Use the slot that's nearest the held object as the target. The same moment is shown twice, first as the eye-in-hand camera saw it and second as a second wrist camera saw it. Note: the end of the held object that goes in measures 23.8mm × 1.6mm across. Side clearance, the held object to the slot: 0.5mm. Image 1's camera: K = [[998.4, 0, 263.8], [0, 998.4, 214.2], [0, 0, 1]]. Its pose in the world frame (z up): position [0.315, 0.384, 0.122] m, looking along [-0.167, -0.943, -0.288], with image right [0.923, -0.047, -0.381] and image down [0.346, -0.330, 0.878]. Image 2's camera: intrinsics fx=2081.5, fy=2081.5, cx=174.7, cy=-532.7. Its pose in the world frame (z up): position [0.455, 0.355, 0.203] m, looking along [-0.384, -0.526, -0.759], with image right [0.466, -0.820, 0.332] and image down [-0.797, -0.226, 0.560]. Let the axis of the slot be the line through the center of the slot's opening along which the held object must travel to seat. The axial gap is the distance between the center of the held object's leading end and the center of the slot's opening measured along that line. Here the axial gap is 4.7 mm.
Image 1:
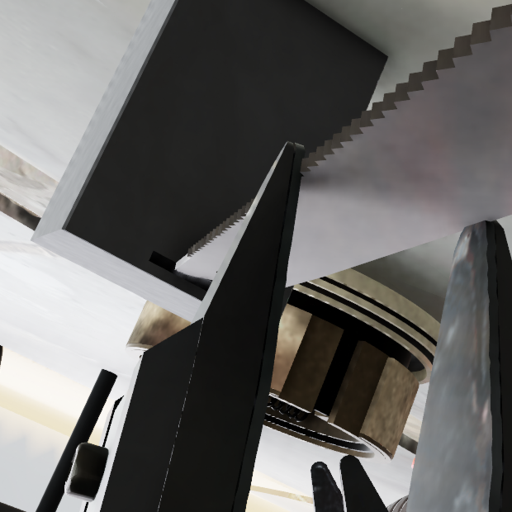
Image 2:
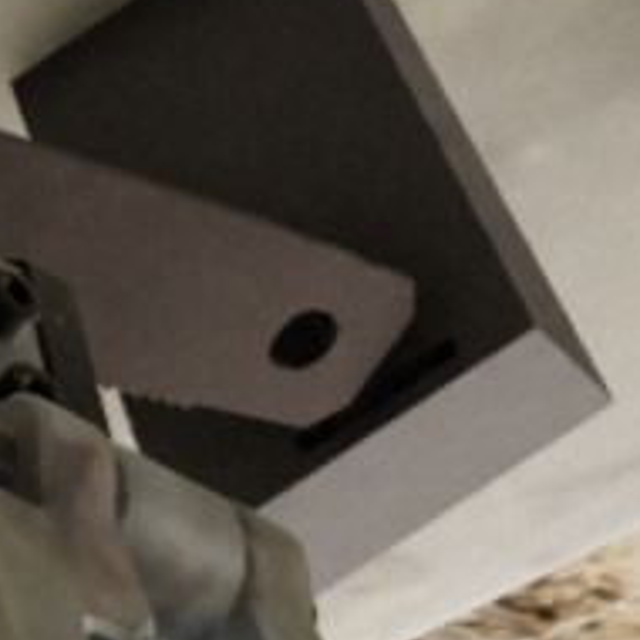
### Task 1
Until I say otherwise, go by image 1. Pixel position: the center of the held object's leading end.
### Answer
(222, 278)

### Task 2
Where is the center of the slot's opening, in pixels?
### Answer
(197, 280)

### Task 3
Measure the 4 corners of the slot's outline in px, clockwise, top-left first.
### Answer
(153, 250), (245, 299), (240, 309), (148, 260)

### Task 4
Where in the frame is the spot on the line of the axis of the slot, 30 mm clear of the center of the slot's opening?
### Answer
(254, 273)

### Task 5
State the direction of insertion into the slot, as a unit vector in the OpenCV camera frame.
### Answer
[-0.43, 0.10, 0.89]

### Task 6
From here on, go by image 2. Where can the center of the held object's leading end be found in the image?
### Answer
(377, 356)

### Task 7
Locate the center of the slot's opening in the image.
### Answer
(374, 397)

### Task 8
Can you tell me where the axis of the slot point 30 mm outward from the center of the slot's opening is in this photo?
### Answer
(273, 317)

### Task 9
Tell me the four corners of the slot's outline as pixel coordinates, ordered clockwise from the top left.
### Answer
(291, 440), (450, 336), (458, 353), (299, 458)

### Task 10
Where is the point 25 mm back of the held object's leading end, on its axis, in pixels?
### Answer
(263, 324)

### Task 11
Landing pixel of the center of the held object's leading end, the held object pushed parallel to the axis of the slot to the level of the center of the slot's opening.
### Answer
(391, 368)

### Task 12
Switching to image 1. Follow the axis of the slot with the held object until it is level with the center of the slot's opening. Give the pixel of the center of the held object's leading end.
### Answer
(214, 279)

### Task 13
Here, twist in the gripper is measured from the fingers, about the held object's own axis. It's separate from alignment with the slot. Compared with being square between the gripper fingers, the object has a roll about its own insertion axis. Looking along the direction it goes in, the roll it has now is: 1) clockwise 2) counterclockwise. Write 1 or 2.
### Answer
2

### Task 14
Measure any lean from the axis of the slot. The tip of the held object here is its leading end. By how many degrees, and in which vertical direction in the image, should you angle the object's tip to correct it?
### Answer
4.0° up

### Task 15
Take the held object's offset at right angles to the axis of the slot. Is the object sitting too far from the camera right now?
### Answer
Yes

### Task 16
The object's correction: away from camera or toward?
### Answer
Toward the camera.

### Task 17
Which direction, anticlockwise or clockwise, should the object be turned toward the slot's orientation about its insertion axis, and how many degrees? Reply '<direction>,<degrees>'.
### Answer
clockwise,14.4

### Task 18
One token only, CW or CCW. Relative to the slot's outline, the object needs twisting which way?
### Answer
CW

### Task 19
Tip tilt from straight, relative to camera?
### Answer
12.3° away from the camera.

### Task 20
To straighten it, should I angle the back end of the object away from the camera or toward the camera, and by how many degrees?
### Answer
Away from the camera, 12.3 degrees
